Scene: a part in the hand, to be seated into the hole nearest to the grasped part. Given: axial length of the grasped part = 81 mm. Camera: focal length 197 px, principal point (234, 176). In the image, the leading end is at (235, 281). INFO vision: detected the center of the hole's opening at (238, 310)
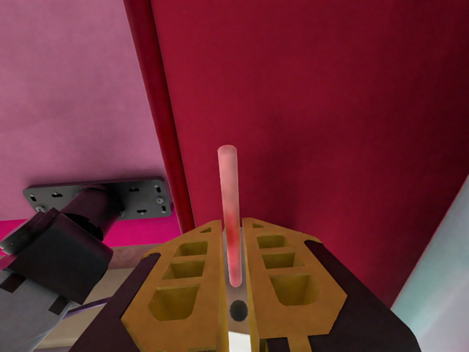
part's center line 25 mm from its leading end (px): (233, 251)
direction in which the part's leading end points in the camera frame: [0.04, 0.86, 0.50]
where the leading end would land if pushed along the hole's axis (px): (236, 285)
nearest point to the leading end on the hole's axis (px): (238, 306)
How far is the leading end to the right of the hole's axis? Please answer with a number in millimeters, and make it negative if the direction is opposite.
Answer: 0
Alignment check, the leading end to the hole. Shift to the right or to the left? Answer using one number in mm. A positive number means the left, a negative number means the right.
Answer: 0
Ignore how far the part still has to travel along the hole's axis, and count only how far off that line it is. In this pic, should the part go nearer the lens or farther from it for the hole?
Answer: Nearer
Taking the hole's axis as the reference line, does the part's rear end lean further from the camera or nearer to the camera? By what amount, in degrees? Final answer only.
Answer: 0 deg
